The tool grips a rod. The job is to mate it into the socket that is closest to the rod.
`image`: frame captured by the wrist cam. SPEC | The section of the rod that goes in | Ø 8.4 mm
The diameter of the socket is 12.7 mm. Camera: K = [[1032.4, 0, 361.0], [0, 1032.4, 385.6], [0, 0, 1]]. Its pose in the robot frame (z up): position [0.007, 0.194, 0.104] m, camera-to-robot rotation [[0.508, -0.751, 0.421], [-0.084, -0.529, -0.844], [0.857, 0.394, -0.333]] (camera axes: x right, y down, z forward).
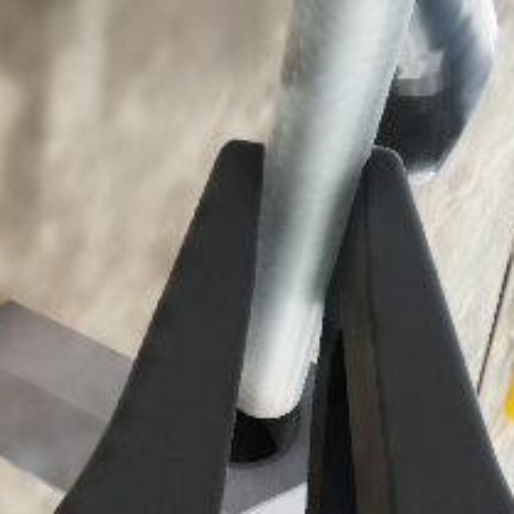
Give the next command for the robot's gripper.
Tilt the rod's tail end 2° to the right and 3° nearer to the camera, pivoting on its leading end. Move the rod 2 mm to the left and 2 mm nearer to the camera. Then push it straight in.

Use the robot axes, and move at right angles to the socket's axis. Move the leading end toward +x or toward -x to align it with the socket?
-x

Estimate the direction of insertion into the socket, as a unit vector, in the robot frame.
[-0.11, -0.95, -0.29]

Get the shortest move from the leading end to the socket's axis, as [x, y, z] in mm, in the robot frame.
[-2.3, 0.6, -1.0]

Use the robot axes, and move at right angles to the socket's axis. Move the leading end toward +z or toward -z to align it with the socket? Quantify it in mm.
1 mm -z
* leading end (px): (263, 389)
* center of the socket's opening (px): (239, 412)
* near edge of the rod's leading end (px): (254, 420)
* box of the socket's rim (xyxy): [184, 364, 294, 463]
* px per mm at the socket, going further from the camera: 7.7
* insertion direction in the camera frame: [-0.23, 0.47, 0.86]
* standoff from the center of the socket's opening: 3 mm
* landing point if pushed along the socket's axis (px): (259, 403)
